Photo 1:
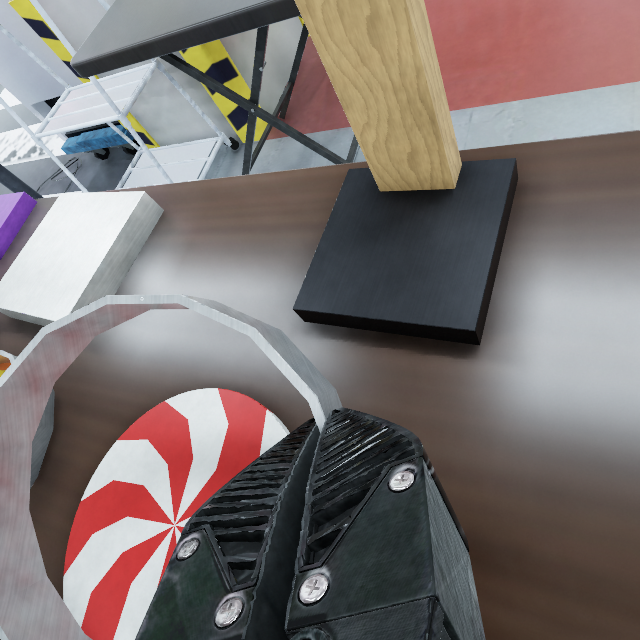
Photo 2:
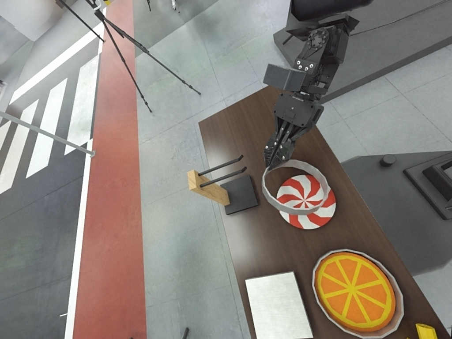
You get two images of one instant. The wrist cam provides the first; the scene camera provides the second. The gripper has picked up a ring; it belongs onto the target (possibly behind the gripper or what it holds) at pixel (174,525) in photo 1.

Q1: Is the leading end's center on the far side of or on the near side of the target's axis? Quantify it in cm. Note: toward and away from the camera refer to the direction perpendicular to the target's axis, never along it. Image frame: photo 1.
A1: 3.05 cm to the near side
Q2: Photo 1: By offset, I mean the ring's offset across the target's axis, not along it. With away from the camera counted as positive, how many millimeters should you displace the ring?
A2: 30.5 mm
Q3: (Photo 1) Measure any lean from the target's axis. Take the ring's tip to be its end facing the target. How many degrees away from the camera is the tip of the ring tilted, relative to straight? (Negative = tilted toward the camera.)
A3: 13°
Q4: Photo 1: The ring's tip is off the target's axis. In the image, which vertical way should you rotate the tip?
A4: Down
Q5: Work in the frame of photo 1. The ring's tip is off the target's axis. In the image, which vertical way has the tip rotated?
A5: Up
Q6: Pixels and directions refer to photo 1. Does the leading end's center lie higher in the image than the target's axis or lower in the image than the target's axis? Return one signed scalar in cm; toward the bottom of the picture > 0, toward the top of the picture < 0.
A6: -1.22
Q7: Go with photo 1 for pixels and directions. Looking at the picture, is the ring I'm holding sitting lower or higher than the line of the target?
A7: higher
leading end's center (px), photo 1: (177, 491)
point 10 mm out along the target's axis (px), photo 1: (159, 522)
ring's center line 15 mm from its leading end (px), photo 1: (152, 505)
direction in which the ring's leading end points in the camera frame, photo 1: [0.26, 0.05, 0.96]
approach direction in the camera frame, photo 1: [0.41, 0.47, 0.78]
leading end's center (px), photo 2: (292, 187)
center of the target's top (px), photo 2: (304, 200)
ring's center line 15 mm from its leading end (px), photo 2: (293, 184)
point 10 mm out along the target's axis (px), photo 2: (304, 199)
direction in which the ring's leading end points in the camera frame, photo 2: [0.05, 0.67, 0.74]
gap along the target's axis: 3.95 cm
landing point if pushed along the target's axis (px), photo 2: (293, 191)
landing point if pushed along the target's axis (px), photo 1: (236, 508)
